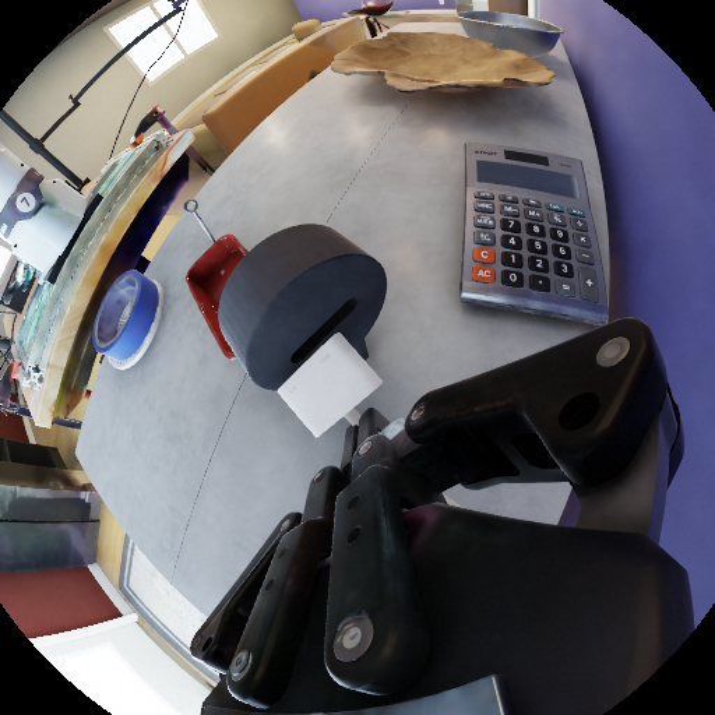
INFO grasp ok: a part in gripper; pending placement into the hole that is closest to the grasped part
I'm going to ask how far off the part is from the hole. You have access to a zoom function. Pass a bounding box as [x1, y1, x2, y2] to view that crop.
[220, 270, 410, 460]
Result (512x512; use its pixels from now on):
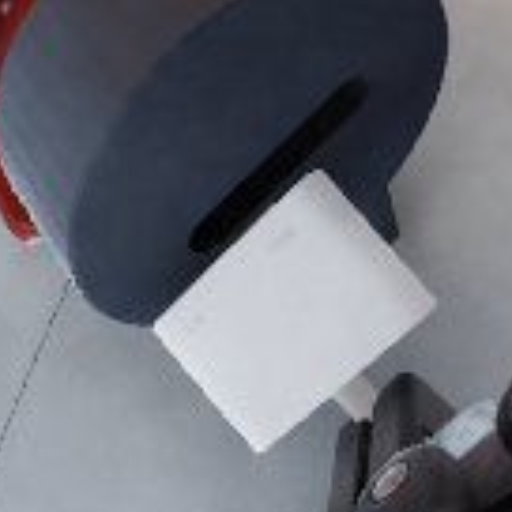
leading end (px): [232, 252]
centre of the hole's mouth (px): [279, 165]
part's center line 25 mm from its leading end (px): [340, 377]
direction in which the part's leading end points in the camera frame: [-0.66, -0.75, 0.07]
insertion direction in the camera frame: [-0.64, -0.66, 0.39]
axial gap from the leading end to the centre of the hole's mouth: 6.4 mm
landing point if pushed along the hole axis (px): [209, 224]
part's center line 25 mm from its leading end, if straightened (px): [334, 372]
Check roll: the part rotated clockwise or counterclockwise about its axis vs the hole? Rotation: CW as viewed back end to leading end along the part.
counterclockwise
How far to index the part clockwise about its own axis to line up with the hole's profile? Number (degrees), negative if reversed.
14
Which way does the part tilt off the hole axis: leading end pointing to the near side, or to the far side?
near side
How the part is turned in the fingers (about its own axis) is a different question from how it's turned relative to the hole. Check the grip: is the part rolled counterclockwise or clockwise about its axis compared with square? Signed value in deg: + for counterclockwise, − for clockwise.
6
